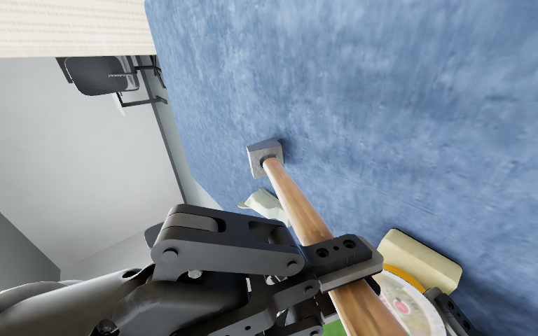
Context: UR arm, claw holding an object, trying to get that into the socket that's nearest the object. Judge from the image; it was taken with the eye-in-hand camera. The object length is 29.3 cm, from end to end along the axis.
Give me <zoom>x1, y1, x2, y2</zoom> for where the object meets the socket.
<zoom>210, 110, 310, 210</zoom>
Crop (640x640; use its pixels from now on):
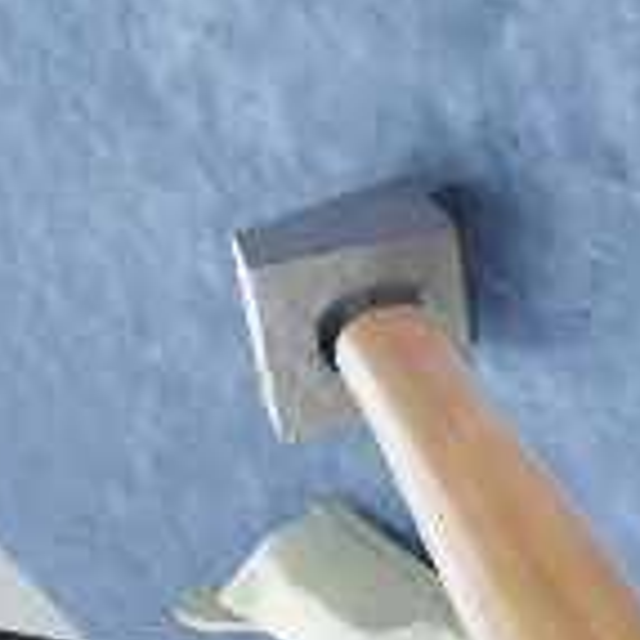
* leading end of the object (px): (388, 344)
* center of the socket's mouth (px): (377, 330)
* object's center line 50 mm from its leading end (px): (434, 421)

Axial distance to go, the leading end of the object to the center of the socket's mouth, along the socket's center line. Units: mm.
Hard to tell at this size: roughly 1 to 34 mm. A closer look would settle it.
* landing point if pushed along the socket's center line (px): (373, 322)

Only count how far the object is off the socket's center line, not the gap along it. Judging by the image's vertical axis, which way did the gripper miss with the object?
Up

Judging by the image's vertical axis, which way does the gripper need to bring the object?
Down

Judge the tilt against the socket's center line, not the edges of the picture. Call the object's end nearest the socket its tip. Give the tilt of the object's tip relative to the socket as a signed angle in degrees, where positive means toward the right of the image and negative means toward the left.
+2°
